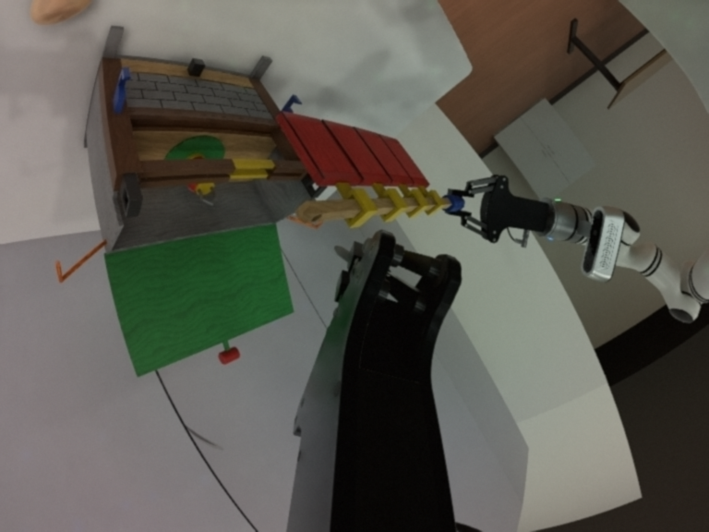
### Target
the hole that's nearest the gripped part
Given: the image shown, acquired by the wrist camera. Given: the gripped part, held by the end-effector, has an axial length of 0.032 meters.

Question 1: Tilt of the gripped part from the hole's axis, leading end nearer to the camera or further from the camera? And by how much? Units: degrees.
Hard to tell from this view: somewhere between 11° further and 39° further. I'd look again from closer, or from another side.
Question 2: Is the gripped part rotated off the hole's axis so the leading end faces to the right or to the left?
Left
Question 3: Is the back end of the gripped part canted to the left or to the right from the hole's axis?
Right
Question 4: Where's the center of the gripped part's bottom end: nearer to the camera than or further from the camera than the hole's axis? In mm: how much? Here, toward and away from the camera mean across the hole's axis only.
Nearer, 2.0 mm
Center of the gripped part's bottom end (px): [335, 247]
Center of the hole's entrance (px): [316, 217]
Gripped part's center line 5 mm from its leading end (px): [341, 251]
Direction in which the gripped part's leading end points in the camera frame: [-0.72, -0.54, 0.43]
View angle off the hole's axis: 70°
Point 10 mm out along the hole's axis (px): [325, 232]
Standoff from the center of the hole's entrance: 20.0 mm
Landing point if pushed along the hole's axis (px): [316, 216]
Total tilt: 26°
